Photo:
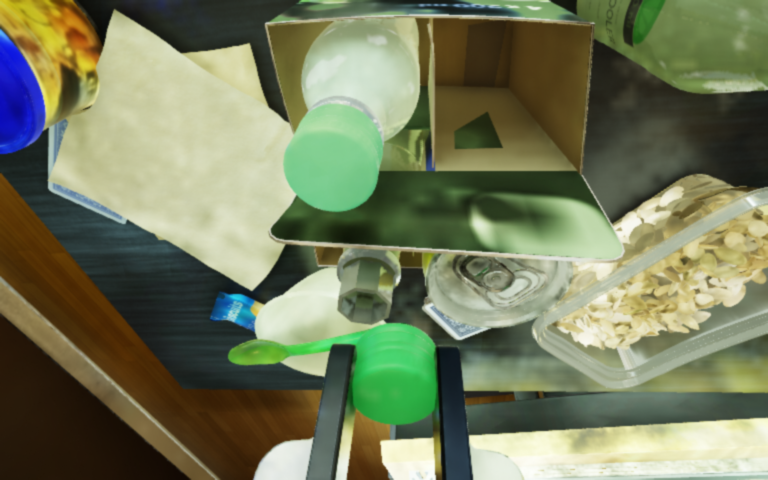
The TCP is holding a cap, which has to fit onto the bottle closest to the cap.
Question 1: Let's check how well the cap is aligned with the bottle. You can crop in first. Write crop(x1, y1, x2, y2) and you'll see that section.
crop(260, 260, 470, 470)
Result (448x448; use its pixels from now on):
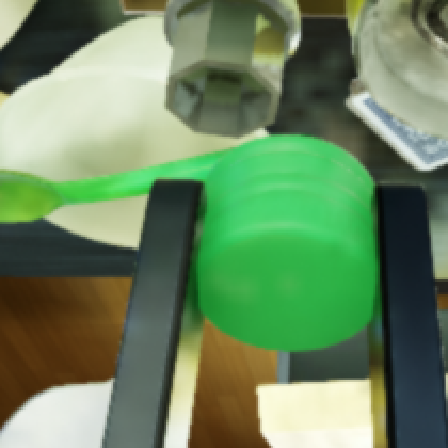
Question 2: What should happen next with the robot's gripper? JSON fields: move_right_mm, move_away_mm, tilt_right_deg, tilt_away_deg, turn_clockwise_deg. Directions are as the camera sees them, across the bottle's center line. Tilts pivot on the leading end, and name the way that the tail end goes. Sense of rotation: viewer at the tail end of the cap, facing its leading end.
{"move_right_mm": -12.2, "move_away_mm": 2.8, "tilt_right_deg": 0, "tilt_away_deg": 9, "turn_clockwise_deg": 0}
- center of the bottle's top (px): (221, 100)
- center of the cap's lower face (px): (290, 191)
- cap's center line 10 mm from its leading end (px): (287, 245)
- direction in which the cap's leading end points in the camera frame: [0.06, -0.50, 0.86]
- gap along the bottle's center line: 18.6 mm
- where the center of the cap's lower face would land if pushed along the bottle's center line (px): (294, 96)
